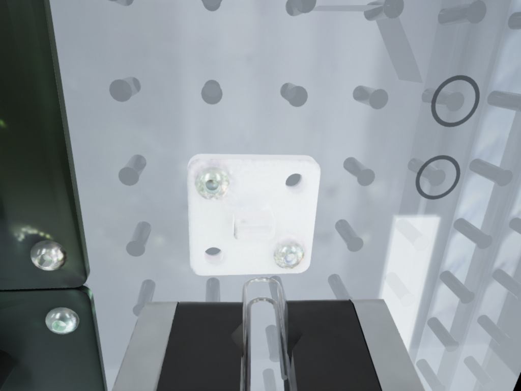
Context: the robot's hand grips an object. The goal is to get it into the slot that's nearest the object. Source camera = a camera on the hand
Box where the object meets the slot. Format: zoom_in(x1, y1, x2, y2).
zoom_in(100, 111, 380, 391)
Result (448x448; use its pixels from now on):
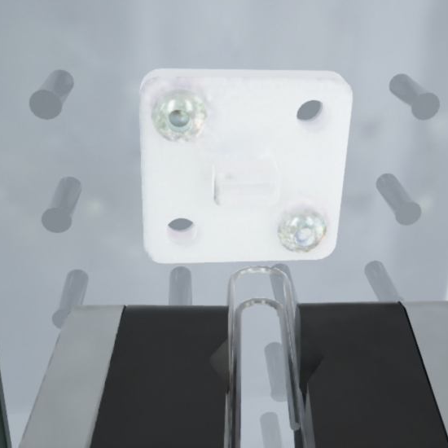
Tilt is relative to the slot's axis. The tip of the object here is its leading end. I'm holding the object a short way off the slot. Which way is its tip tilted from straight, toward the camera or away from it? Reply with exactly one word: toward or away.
away
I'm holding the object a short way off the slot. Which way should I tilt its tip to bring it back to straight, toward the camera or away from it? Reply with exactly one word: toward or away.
toward
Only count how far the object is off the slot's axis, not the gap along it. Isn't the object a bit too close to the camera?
Yes
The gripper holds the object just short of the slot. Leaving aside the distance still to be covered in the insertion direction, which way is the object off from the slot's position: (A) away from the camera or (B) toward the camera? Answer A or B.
B
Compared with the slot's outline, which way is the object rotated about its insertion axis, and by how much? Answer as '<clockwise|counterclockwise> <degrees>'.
counterclockwise 2
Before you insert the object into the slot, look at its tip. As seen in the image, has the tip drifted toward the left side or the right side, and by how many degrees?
The right side, 4 degrees
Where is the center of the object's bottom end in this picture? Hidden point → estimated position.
(258, 267)
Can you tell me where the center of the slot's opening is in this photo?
(247, 189)
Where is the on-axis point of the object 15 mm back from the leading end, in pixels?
(261, 336)
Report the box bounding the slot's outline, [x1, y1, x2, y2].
[221, 183, 273, 195]
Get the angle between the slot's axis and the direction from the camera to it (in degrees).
28
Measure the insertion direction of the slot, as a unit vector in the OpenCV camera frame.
[-0.12, -0.37, 0.92]
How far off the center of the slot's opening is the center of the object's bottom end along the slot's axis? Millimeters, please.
33.0 mm
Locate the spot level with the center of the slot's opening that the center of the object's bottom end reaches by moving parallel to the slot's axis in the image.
(236, 161)
